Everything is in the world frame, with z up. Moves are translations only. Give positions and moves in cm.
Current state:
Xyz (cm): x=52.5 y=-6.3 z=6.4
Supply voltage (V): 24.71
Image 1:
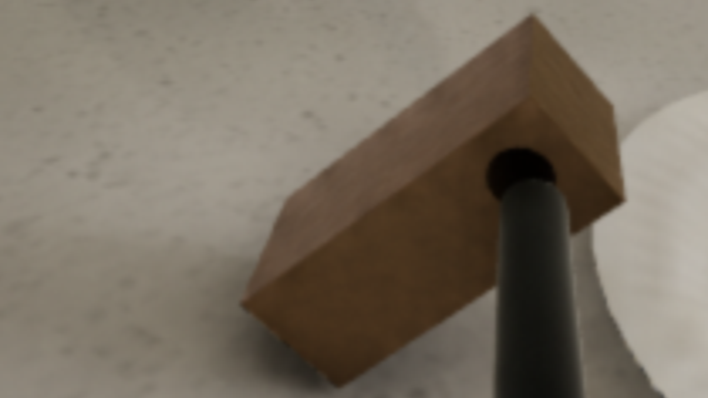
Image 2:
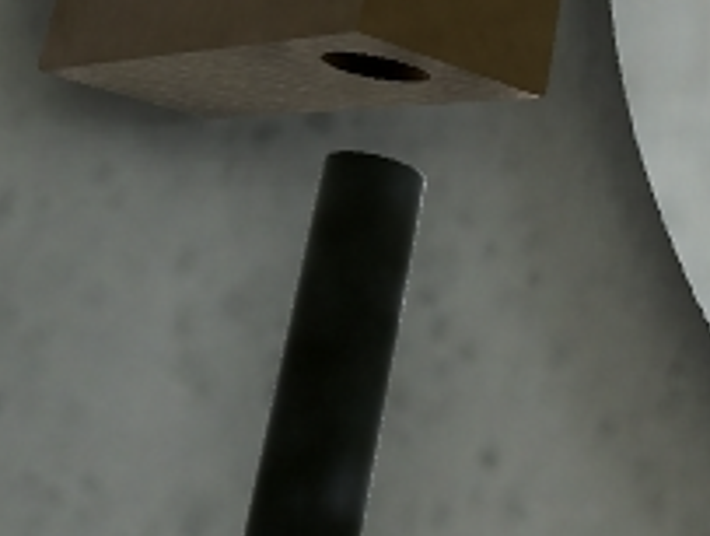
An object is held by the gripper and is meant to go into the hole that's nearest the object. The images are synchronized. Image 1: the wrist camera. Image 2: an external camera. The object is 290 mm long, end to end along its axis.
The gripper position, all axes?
x=52.5 y=-6.3 z=6.4
